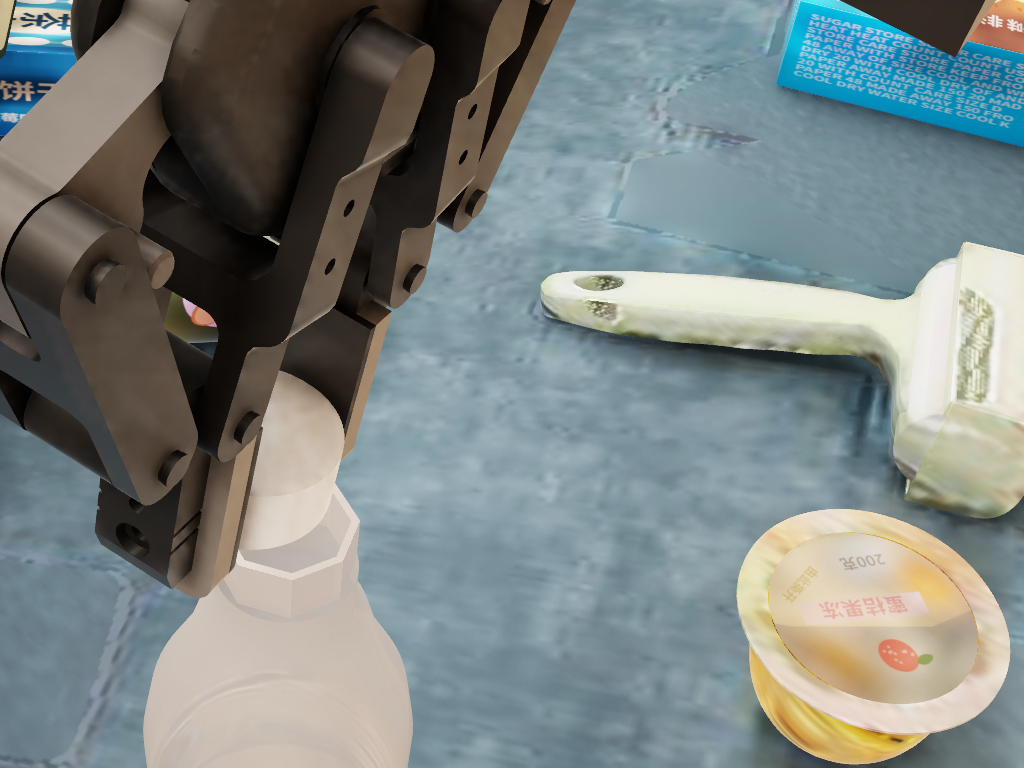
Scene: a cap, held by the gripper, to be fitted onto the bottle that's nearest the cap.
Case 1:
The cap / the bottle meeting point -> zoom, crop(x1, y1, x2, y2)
crop(80, 300, 440, 660)
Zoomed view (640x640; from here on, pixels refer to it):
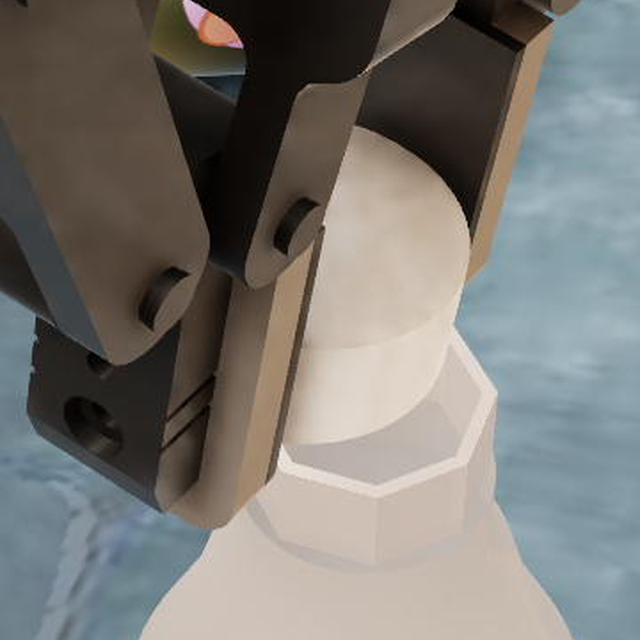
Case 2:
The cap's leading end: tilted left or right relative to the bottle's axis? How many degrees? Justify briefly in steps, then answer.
Leading end at (289, 321)
10 mm back along its center line: (303, 249)
If it were straight, that would be at (290, 250)
The difference has a component of 13.0 px right
At about 10.87 px/mm, that's 13.0 / 10.87 = 1.2 mm
Its top leans asin(1.2 / 10) = 7° that way, so its leading end points left
So: 7 deg left
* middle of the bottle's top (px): (370, 396)
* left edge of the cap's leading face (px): (127, 305)
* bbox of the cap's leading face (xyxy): [127, 209, 446, 444]
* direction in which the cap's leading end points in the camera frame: [-0.25, 0.72, 0.65]
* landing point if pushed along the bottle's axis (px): (288, 391)
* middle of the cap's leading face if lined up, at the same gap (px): (373, 327)
